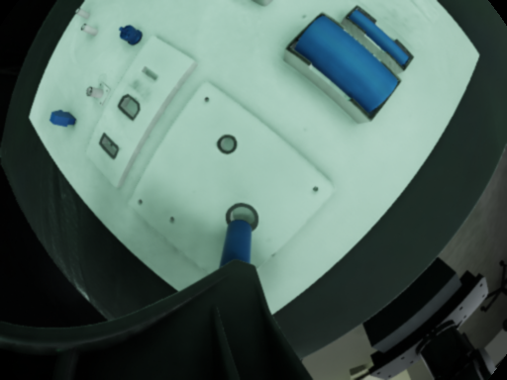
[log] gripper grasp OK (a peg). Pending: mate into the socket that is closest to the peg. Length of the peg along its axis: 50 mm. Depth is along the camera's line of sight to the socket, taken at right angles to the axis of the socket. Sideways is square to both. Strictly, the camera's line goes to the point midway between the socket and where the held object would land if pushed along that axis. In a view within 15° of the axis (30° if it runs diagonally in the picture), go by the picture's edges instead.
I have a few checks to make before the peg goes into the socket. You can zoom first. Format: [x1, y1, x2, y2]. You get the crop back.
[180, 180, 280, 280]
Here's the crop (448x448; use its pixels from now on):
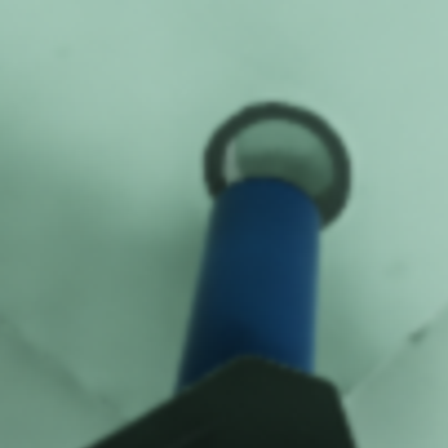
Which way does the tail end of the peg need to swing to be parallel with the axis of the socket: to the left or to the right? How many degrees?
9° left
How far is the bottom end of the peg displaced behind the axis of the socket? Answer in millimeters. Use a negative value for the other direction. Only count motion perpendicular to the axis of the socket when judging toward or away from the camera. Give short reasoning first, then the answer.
Leading end at [265, 219], socket at [278, 173]
Gap along the axis ≈ 8.0 mm
Pushed straight in, it lands at [273, 198]
Its miss has a component of 24.4 px away from the viewer
Scale that way ≈ 6.12 px/mm
Offset = 24.4 / 6.12 = 4.0 mm
Answer: 4.0
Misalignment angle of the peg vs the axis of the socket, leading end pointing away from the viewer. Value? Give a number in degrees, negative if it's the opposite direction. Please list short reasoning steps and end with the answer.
Leading end at [265, 219]
20 mm back along its center line: [253, 316]
If it were straight, that would be at [238, 283]
The difference has a component of 27.3 px away from the viewer
At about 6.85 px/mm, that's 27.3 / 6.85 = 4.0 mm
Its tail end leans asin(4.0 / 20) = 12° that way, so its leading end points toward the viewer
Answer: -12
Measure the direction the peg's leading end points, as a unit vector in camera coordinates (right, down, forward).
[0.02, -0.46, 0.89]
